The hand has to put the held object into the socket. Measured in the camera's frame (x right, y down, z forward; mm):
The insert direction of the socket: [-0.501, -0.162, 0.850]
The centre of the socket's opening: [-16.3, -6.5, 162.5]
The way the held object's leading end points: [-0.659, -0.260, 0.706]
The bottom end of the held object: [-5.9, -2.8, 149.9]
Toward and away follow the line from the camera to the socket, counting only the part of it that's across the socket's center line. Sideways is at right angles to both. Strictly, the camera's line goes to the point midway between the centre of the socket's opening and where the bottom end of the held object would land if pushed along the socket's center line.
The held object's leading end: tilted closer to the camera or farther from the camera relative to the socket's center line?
closer

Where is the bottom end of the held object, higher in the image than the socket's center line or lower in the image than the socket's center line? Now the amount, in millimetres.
0 mm

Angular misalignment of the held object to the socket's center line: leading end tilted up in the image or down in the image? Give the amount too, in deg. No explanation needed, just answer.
up, 3°

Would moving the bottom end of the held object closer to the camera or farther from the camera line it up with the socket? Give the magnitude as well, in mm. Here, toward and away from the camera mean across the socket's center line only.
closer, 3 mm
